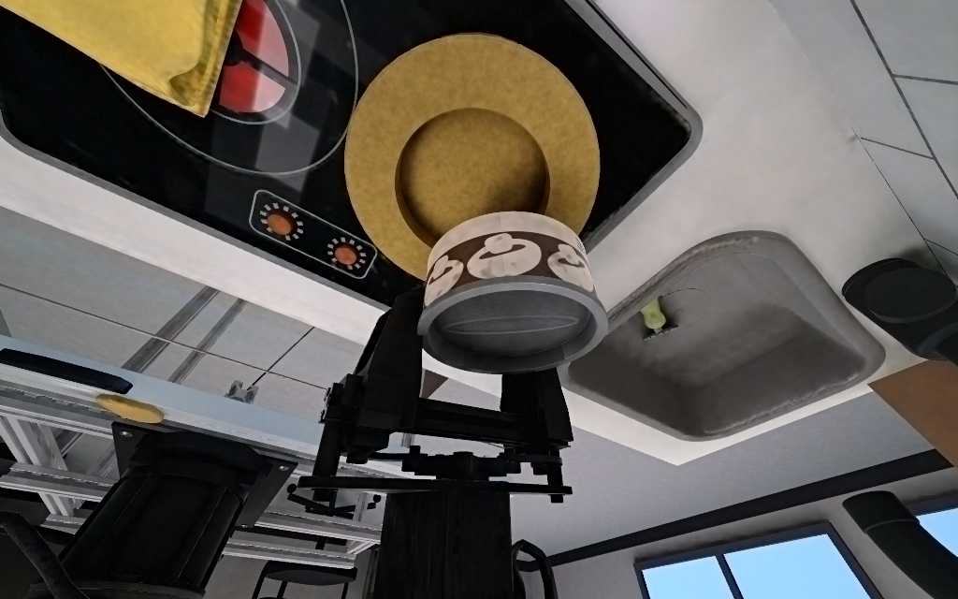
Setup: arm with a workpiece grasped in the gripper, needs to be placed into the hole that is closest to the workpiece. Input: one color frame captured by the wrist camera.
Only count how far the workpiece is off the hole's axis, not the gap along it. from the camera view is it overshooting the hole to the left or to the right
to the right

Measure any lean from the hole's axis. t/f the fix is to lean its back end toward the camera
true

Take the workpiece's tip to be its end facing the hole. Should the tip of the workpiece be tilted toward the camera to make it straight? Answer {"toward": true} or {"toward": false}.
{"toward": false}

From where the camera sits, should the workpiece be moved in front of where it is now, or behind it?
in front

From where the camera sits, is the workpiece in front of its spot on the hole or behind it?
behind

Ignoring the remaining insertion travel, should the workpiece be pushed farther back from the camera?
No.
